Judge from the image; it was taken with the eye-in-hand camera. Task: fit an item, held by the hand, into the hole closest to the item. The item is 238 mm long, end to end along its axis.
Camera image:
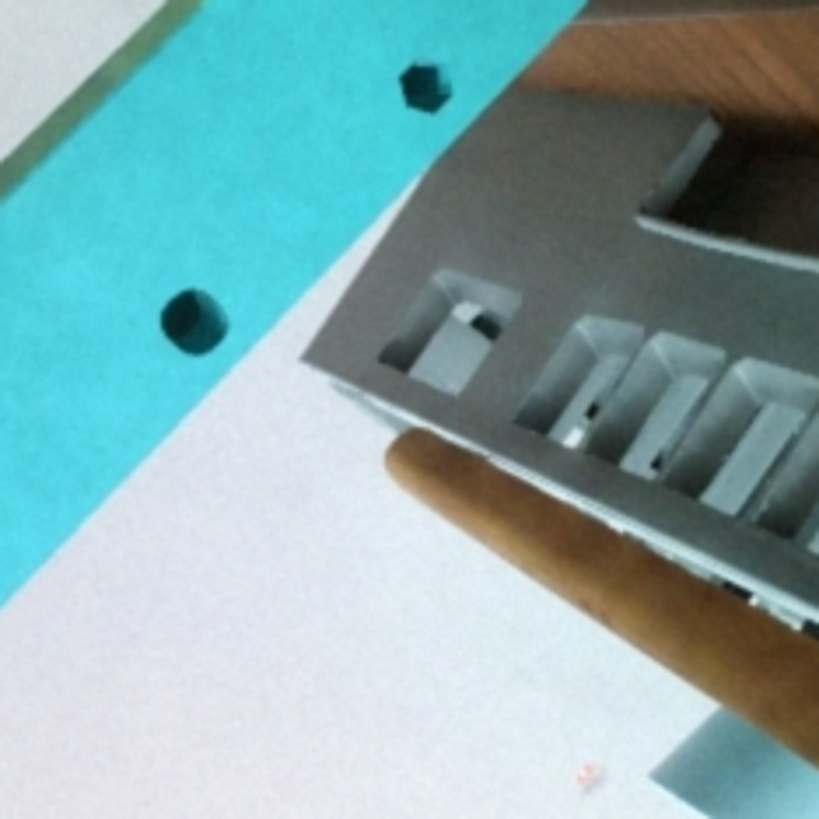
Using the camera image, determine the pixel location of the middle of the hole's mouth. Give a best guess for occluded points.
(194, 322)

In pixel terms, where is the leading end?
(415, 459)

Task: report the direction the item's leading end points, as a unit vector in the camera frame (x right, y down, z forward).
[-0.51, -0.23, 0.83]

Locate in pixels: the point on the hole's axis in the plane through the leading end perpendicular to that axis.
(464, 454)

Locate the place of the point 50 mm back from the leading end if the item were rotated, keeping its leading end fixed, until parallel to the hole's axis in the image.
(609, 561)

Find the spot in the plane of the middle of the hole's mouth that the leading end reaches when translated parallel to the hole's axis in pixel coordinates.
(159, 324)

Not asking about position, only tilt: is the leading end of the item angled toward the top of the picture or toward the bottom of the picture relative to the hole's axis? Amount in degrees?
up, 1 deg

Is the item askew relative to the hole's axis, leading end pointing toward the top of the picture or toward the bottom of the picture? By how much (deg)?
up, 1 deg

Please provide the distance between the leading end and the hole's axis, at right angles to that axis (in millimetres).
5.4 mm
